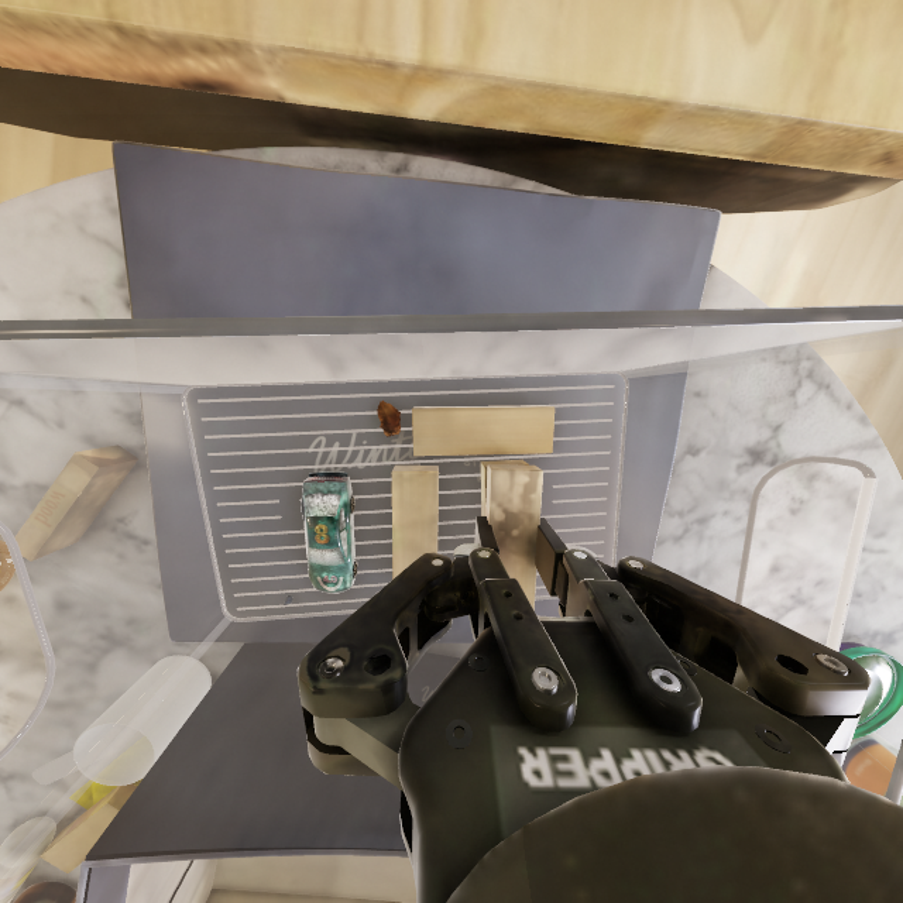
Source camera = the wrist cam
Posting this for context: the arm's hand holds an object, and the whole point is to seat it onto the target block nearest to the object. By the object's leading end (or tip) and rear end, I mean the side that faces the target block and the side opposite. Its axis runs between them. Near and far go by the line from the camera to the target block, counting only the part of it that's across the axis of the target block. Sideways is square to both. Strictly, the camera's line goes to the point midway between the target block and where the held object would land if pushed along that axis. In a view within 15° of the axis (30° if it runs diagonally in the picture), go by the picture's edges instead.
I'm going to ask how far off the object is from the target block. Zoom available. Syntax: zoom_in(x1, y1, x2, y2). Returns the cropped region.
zoom_in(400, 370, 640, 610)
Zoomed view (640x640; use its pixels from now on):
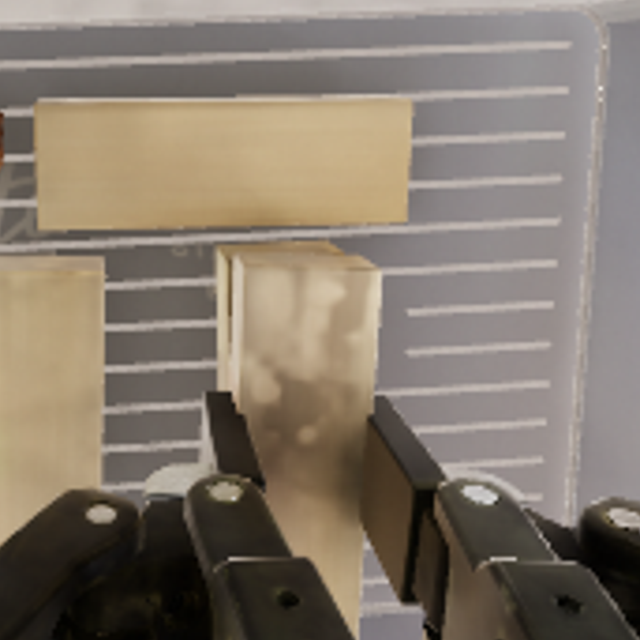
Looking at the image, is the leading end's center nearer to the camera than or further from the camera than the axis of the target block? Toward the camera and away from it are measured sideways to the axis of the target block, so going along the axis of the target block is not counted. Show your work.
Leading end at (287, 435), target block at (287, 430)
Gap along the axis ≈ 6.4 mm
Pushed straight on, it lands at (280, 421)
Its miss has a component of 10.7 px nearer to the camera
Scale that way ≈ 4.35 px/mm
Offset = 10.7 / 4.35 = 2.5 mm
Answer: nearer
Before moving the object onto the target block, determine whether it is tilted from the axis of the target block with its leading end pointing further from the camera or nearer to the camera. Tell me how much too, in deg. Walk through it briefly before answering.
If it were straight, the object would be seen about 29° from end-on
It's seen about 25° from end-on
Its rear end leans 29 - 25 = 4° nearer to the camera, so its leading end points further from the camera
Answer: 4 deg further
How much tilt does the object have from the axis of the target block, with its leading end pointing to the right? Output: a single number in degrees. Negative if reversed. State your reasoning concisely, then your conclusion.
Leading end at (287, 435)
10 mm back along its center line: (298, 455)
If it were straight, that would be at (300, 458)
The difference has a component of 0.7 px to the left
At about 5.19 px/mm, that's 0.7 / 5.19 = 0.1 mm
Its rear end leans asin(0.1 / 10) = 1° that way, so its leading end points to the right
Answer: 1
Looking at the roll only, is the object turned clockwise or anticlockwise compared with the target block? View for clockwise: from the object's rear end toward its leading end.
clockwise
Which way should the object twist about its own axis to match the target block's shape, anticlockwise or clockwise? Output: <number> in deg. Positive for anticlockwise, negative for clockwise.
4
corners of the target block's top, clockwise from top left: (224, 259), (349, 252), (345, 587), (229, 595)
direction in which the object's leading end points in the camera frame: [-0.02, -0.13, 0.99]
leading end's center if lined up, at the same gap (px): (295, 444)
